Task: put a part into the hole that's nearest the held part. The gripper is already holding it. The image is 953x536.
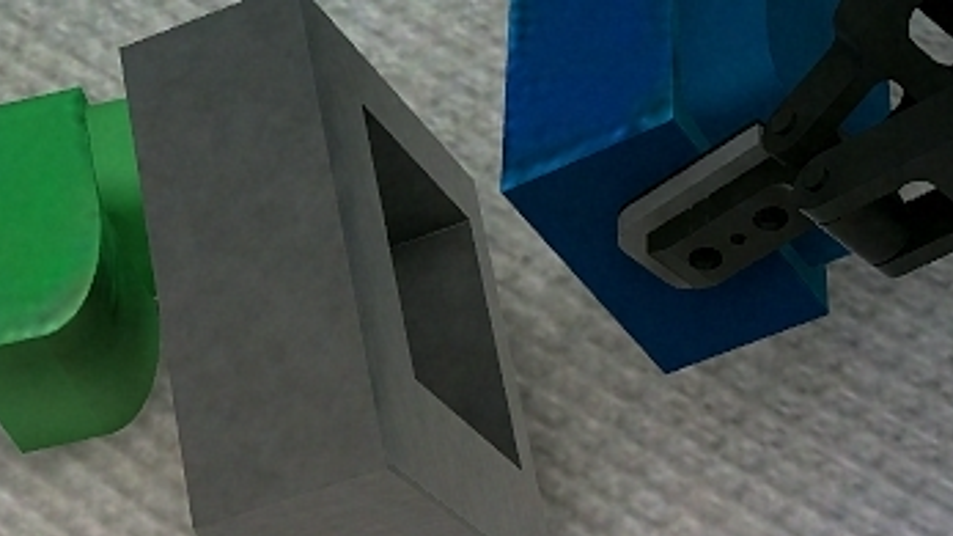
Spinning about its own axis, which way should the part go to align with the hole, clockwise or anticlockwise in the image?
It should go anticlockwise.
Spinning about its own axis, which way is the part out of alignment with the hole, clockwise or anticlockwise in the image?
It's out clockwise.
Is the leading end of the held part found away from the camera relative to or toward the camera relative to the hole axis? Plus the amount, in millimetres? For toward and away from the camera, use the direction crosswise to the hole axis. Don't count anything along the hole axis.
Unclear from this view: probably between 25 mm toward and 15 mm toward. A closer look or another angle would help.
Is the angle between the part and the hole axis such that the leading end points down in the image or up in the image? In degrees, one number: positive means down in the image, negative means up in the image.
3
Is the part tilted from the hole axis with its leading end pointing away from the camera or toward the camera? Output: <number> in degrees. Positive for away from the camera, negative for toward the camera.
12
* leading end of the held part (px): (588, 174)
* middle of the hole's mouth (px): (444, 292)
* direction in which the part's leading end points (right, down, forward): [-0.83, 0.30, 0.47]
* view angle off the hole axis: 75°
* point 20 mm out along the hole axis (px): (529, 264)
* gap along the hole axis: 42 mm
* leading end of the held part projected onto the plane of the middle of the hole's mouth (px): (404, 238)
